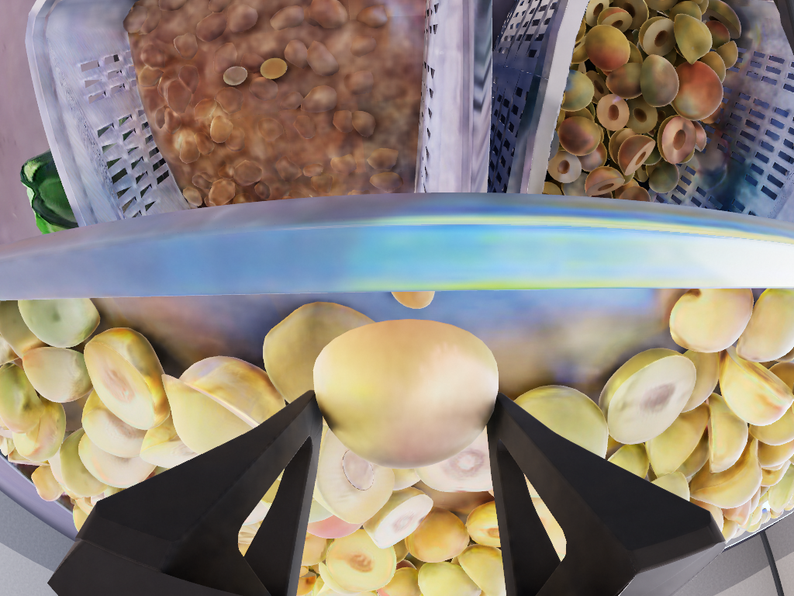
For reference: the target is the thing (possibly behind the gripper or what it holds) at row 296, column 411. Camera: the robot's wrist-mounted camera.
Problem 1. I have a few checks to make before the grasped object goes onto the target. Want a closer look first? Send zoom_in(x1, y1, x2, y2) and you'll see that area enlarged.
zoom_in(240, 200, 550, 510)
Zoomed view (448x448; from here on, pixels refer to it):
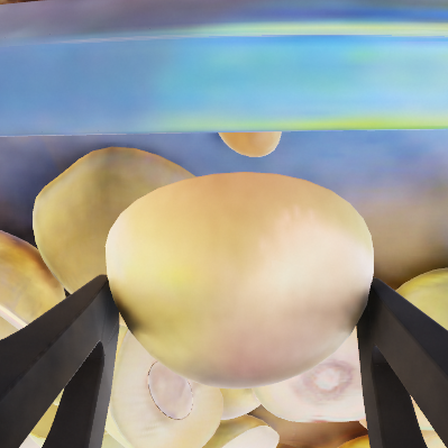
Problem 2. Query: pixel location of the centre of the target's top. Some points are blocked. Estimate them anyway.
[247, 139]
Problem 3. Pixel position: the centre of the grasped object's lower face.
[241, 263]
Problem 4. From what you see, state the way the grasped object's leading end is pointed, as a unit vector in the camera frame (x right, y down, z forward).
[0.02, -0.68, 0.73]
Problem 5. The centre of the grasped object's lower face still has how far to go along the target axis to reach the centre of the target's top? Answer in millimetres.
46.4 mm
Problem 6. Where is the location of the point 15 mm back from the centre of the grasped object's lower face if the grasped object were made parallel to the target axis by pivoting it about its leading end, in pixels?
[240, 323]
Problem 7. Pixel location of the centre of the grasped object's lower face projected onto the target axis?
[250, 274]
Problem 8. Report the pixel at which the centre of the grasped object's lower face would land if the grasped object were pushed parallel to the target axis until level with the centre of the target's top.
[240, 128]
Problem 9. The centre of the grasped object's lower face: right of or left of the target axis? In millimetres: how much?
1.9 mm left
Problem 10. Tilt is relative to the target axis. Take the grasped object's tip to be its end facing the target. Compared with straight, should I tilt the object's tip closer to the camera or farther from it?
Farther from the camera.
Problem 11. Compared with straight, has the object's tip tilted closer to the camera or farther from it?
Closer to the camera.
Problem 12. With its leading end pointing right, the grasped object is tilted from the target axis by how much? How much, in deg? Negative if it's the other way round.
0
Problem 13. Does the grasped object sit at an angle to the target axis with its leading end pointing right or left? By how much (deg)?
0°
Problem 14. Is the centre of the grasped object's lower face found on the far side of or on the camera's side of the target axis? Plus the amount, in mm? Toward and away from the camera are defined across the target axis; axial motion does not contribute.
3.9 mm to the camera's side
